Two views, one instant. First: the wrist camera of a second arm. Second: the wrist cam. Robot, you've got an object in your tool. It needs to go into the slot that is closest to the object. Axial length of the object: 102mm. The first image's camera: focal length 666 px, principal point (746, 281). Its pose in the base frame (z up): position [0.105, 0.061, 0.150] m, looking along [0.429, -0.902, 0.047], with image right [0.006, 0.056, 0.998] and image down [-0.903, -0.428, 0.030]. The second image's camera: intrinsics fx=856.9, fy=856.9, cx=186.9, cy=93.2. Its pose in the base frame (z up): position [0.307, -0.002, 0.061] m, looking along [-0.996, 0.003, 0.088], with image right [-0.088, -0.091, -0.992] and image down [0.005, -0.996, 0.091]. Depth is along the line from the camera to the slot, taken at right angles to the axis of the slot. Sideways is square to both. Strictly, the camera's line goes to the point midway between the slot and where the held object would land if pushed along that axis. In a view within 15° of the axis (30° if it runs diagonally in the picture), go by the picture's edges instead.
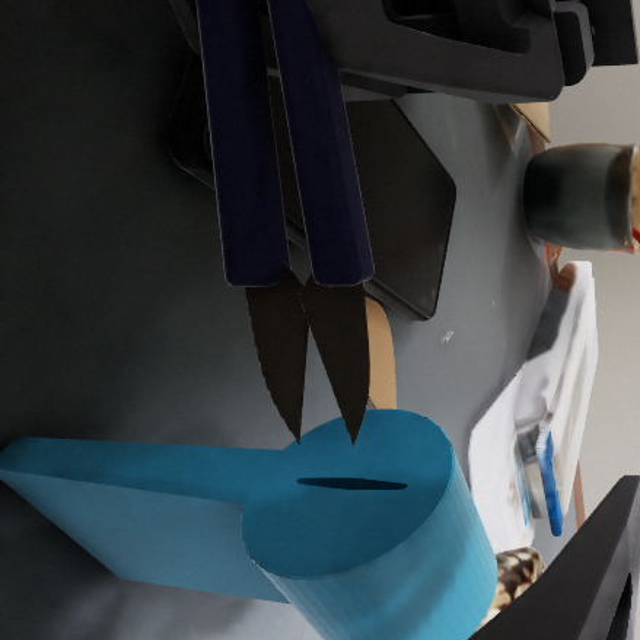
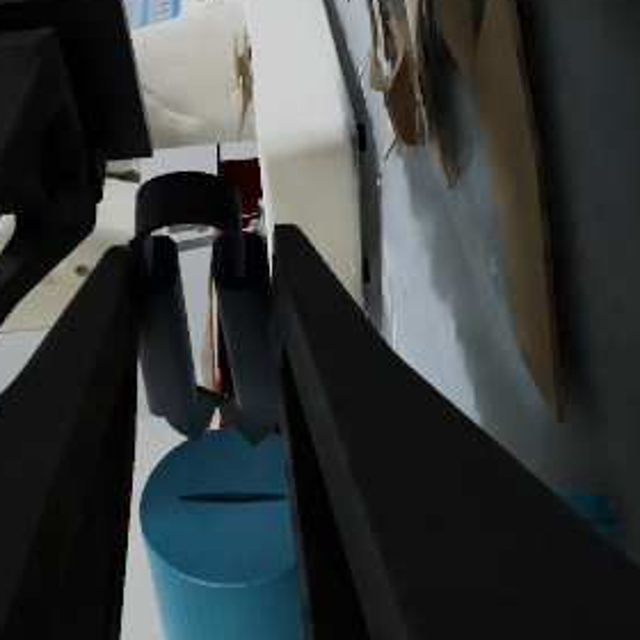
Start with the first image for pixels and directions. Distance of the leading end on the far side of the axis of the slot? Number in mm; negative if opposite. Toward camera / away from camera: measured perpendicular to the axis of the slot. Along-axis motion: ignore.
-0.6
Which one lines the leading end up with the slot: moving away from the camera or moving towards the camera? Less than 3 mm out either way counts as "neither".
neither
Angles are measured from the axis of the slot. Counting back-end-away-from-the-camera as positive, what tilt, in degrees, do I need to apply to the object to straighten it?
-24.1 degrees
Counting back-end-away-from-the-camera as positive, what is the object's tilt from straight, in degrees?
24.1 degrees
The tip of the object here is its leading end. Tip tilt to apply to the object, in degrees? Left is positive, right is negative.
-17.6°
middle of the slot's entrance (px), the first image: (351, 483)
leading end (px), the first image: (326, 445)
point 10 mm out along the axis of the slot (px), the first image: (334, 455)
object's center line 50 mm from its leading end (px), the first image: (289, 186)
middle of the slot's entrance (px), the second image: (232, 497)
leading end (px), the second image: (225, 444)
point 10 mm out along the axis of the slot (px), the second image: (228, 462)
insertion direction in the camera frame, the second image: [0.12, 0.91, 0.40]
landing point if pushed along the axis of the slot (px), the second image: (232, 495)
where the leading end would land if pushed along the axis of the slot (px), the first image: (351, 486)
